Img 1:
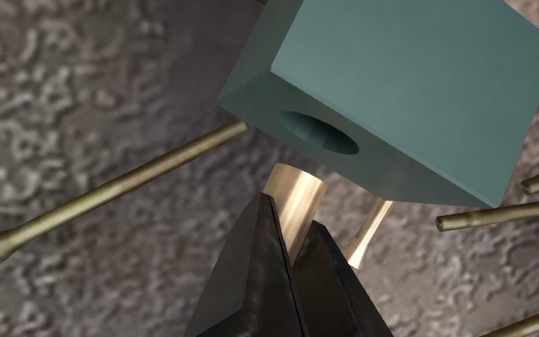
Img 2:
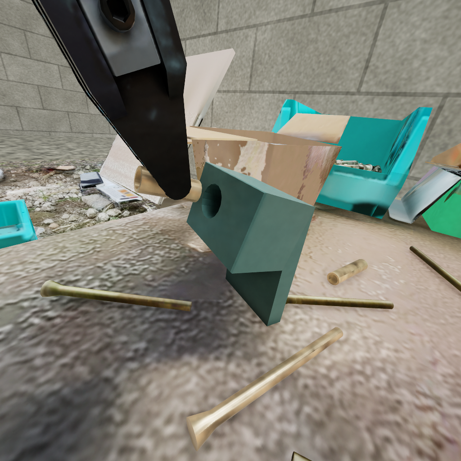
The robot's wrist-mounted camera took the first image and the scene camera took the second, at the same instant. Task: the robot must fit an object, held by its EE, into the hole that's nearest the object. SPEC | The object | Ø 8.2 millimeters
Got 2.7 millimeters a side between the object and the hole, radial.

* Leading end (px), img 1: [301, 175]
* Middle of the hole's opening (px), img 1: [317, 133]
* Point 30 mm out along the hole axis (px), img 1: [232, 316]
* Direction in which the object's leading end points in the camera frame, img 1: [0.42, -0.90, 0.15]
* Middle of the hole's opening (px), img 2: [211, 201]
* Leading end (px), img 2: [195, 191]
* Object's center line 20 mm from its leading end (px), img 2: [140, 179]
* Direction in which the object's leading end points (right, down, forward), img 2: [0.77, 0.06, 0.64]
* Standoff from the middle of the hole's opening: 7.5 mm
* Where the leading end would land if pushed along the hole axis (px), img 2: [212, 194]
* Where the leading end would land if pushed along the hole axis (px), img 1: [322, 130]
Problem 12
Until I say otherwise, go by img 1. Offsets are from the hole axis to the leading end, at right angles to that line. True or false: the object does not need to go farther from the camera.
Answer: False
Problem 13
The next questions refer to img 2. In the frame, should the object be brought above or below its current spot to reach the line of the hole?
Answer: Below
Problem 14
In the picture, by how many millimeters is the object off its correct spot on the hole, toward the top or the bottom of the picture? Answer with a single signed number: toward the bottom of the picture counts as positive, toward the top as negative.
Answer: -2.5 mm
